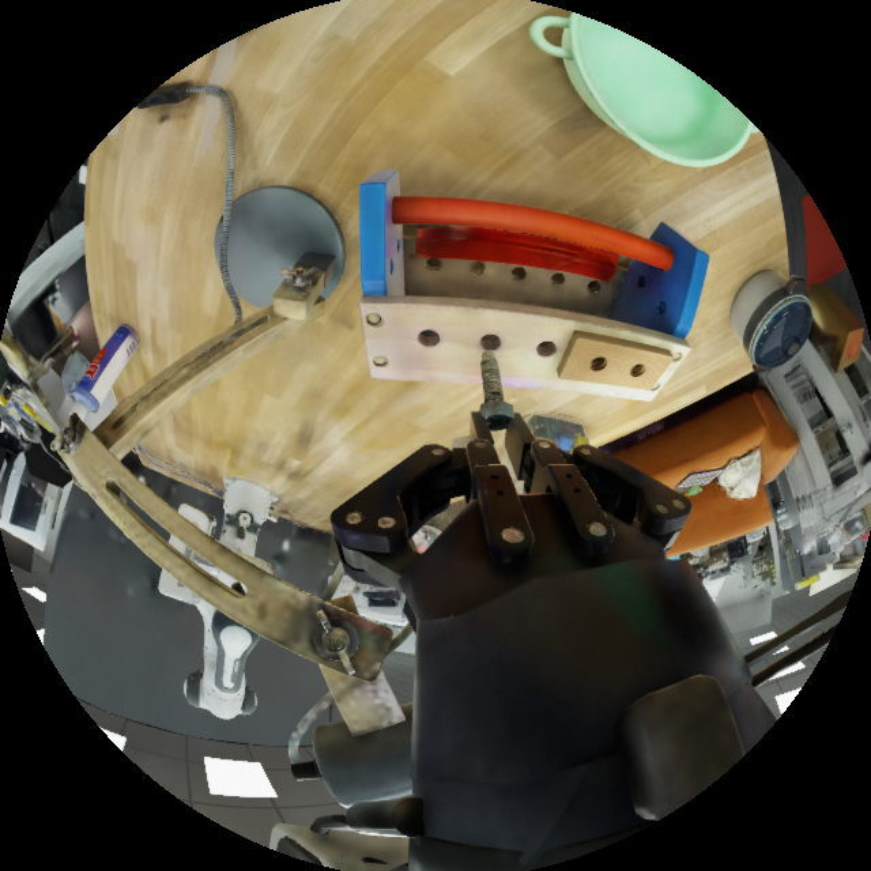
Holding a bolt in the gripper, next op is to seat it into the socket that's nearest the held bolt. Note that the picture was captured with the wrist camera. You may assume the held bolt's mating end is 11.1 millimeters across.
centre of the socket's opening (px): (490, 342)
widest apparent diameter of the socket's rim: 21 px
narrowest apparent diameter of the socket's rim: 16 px
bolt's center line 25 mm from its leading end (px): (492, 385)
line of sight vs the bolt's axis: 47.6°
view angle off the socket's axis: 40.9°
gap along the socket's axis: 11 mm
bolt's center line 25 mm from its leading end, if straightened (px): (491, 383)
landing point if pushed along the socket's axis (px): (486, 343)
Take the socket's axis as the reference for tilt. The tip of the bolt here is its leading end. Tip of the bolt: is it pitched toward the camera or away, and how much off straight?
Toward, 4.6°
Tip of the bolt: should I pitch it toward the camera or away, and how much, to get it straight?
Away, 4.6°
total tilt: 4.7°
